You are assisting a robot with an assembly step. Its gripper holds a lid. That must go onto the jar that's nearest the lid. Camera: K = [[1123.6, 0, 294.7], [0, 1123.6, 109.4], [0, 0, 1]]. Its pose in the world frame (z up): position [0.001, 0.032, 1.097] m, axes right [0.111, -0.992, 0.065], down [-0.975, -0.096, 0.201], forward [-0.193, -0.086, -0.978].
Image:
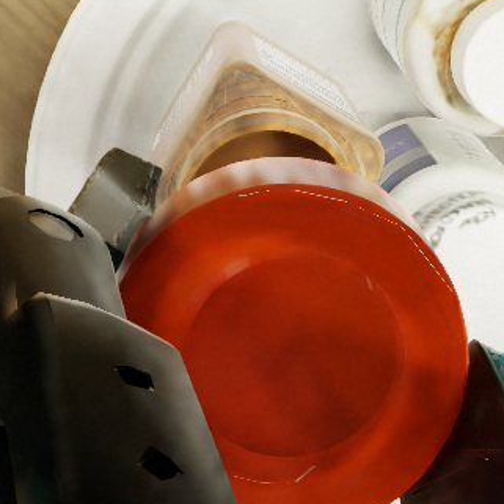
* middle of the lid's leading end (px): (278, 324)
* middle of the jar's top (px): (269, 214)
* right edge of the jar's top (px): (362, 201)
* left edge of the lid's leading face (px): (107, 350)
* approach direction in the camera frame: [-0.07, -0.20, 0.98]
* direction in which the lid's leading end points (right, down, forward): [-0.06, -0.14, 0.99]
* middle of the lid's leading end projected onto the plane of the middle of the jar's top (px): (258, 173)
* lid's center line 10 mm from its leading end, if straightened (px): (282, 356)
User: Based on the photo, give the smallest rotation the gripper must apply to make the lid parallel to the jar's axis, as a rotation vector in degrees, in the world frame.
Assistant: [0, -3, 0]
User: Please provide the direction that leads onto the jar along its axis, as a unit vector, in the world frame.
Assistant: [0.00, 0.00, -1.00]
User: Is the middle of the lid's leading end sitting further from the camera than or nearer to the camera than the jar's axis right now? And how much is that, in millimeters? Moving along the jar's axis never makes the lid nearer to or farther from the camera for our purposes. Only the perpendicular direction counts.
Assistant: nearer, 9 mm
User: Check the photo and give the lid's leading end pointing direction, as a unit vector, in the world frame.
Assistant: [-0.06, -0.01, -1.00]
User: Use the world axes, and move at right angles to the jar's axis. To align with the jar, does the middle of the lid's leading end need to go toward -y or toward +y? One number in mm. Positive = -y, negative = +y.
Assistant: 3
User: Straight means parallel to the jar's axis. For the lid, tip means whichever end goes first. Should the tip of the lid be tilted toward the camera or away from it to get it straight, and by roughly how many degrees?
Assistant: Toward the camera, 3.5°
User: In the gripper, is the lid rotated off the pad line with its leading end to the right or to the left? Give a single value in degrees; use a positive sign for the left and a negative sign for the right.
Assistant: 0.2
